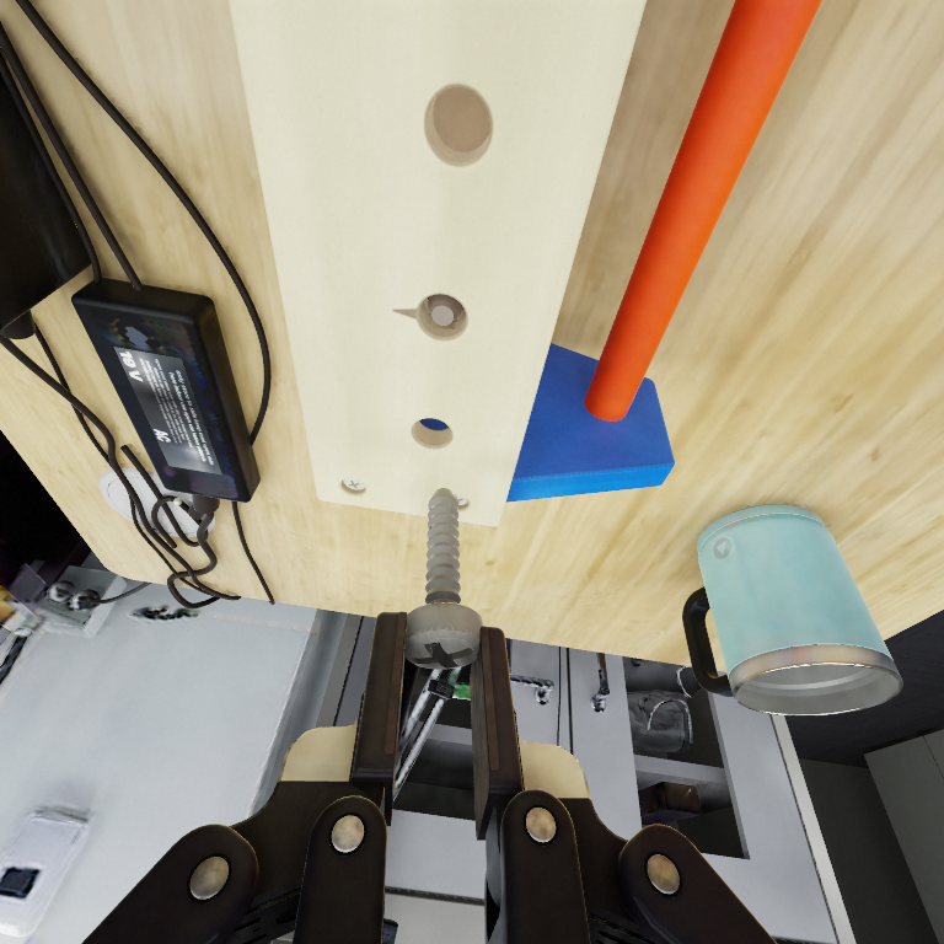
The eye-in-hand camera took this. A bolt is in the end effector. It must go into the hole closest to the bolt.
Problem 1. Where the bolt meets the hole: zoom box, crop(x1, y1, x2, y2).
crop(300, 360, 510, 570)
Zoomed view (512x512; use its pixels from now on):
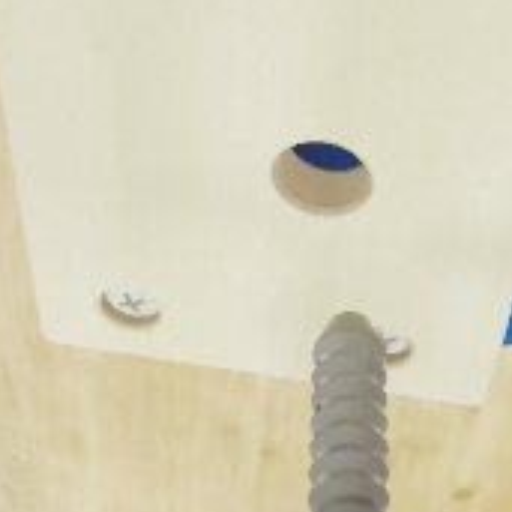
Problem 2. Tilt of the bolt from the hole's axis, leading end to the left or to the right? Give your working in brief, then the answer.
Leading end at (349, 326)
20 mm back along its center line: (348, 459)
If it were straight, that would be at (325, 461)
The difference has a component of 22.1 px to the right
At about 8.83 px/mm, that's 22.1 / 8.83 = 2.5 mm
Its tail end leans asin(2.5 / 20) = 7° that way, so its leading end points to the left
So: left
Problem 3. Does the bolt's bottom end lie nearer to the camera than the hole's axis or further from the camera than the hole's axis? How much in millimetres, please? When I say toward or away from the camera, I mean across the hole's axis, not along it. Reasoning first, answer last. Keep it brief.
Leading end at (349, 326), hole at (321, 180)
Gap along the axis ≈ 15.5 mm
Pushed straight in, it lands at (364, 237)
Its miss has a component of 47.7 px further from the camera
Scale that way ≈ 5.4 px/mm
Offset = 47.7 / 5.4 = 8.8 mm
So: 8.8 mm further
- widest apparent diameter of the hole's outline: 95 px
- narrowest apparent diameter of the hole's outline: 68 px
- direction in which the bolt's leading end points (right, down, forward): [-0.04, -0.72, 0.69]
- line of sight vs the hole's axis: 44°
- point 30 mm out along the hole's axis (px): (281, 365)
